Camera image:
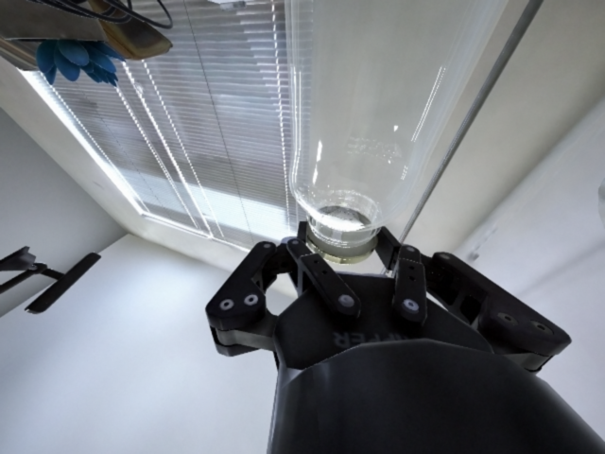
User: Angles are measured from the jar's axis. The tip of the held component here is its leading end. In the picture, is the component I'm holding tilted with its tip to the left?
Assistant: No
